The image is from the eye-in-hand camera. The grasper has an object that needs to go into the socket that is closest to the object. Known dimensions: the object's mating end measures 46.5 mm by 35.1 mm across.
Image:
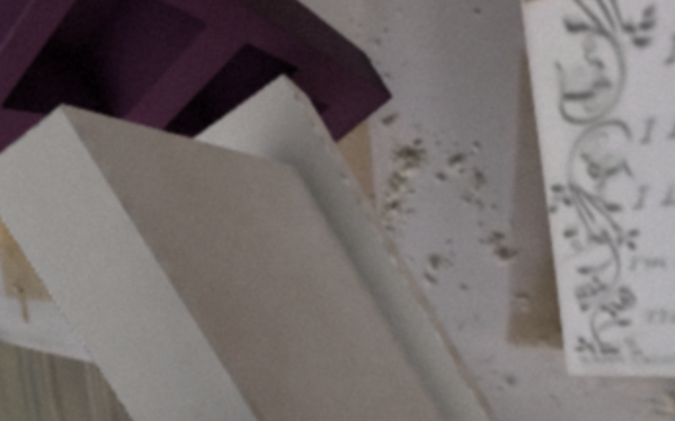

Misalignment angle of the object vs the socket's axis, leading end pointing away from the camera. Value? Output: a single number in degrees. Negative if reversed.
-6
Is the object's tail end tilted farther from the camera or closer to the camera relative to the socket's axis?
Farther
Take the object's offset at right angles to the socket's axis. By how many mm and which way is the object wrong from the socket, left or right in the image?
2.0 mm right
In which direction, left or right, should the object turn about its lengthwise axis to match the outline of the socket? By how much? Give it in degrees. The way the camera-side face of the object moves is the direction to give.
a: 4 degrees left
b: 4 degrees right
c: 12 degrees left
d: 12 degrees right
c
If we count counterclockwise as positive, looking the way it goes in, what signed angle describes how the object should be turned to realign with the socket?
12°
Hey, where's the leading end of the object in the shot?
[249, 117]
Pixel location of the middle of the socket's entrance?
[232, 98]
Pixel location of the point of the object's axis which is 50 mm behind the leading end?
[312, 222]
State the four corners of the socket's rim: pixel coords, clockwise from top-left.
[246, 42], [299, 68], [222, 140], [160, 131]
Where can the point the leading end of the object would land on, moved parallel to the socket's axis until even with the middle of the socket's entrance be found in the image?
[237, 97]
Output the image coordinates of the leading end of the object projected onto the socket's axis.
[244, 119]
